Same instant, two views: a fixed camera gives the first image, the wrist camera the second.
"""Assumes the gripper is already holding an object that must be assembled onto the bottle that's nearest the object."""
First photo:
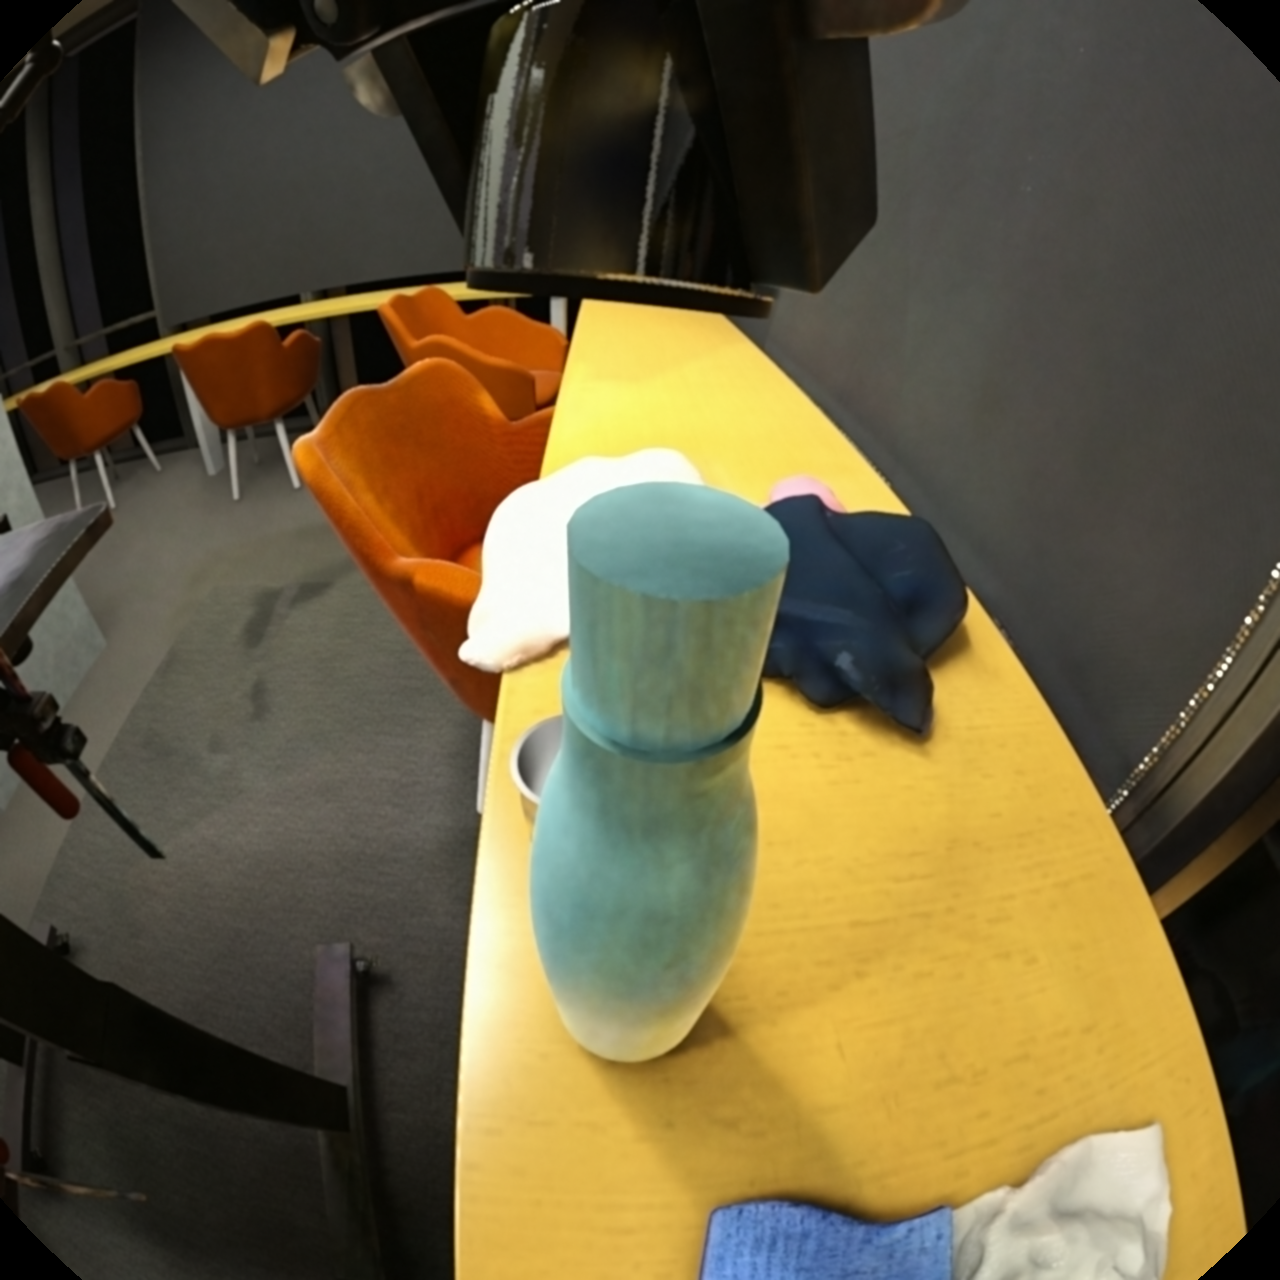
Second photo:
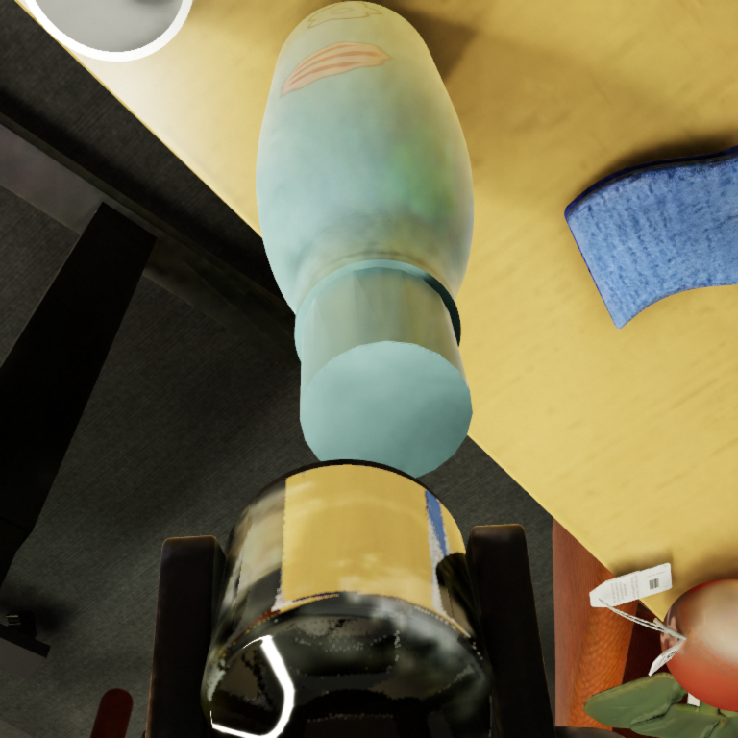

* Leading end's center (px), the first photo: [618, 296]
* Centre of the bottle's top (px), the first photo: [678, 529]
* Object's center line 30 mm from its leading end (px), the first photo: [650, 67]
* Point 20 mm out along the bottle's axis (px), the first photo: [691, 394]
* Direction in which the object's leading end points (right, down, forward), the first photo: [-0.13, 0.79, 0.60]
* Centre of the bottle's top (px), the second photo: [386, 416]
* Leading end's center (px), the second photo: [344, 558]
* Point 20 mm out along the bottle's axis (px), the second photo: [393, 484]
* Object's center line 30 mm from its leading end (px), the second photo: [352, 704]
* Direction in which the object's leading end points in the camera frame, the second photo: [-0.06, -0.42, 0.90]
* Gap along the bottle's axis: 32.0 mm
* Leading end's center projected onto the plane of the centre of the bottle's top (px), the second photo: [342, 438]
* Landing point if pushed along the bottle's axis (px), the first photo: [612, 521]
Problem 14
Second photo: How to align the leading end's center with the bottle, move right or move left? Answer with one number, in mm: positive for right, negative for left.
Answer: 8.5
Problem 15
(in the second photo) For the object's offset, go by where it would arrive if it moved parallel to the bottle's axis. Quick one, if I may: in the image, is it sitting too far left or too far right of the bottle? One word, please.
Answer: left
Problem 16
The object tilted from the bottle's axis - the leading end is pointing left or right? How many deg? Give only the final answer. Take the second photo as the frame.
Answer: Left, 1 degree
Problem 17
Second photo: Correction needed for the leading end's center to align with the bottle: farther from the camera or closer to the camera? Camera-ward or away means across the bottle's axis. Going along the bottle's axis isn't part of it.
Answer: Closer
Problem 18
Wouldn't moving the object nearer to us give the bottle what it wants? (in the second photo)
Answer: Yes
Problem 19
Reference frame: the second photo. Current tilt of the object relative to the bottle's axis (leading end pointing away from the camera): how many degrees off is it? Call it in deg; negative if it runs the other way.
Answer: 6
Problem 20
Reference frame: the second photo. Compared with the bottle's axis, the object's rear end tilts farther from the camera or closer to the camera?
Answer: Closer
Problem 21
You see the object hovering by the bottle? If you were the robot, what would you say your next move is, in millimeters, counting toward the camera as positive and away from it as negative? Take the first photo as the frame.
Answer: +1.1 mm
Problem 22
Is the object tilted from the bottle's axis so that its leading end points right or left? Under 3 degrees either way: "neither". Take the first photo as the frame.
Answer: Left
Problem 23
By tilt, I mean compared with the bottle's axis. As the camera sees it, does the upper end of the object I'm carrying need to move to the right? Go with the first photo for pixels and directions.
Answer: No
